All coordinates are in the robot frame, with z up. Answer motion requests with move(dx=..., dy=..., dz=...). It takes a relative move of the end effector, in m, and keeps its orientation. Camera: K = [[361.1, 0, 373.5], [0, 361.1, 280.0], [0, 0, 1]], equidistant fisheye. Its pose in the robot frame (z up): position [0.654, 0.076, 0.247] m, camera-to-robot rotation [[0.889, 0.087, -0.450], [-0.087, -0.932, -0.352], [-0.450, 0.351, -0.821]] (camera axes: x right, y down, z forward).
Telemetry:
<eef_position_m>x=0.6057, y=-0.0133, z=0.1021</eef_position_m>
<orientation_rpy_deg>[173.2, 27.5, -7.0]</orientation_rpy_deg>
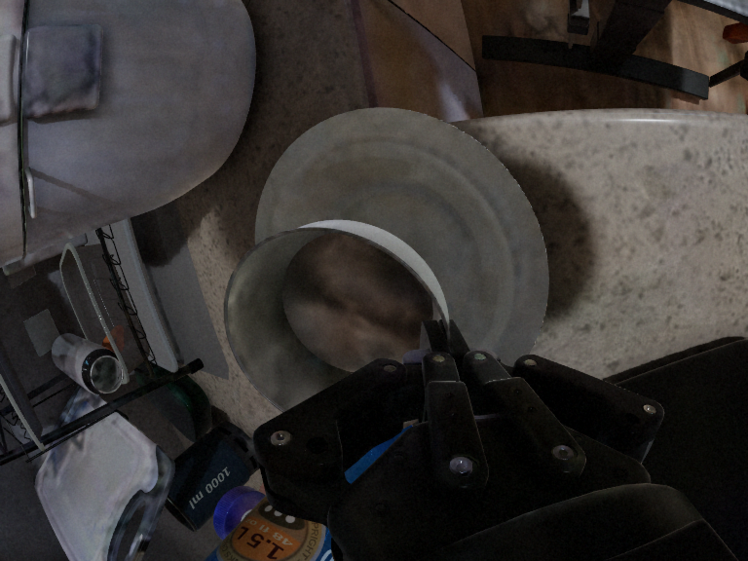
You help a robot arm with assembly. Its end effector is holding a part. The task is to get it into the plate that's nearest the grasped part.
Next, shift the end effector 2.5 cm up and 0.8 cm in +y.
move(dx=0.0000, dy=0.0080, dz=0.0250)
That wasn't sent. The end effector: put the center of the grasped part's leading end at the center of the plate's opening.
move(dx=-0.0169, dy=-0.0075, dz=-0.0603)
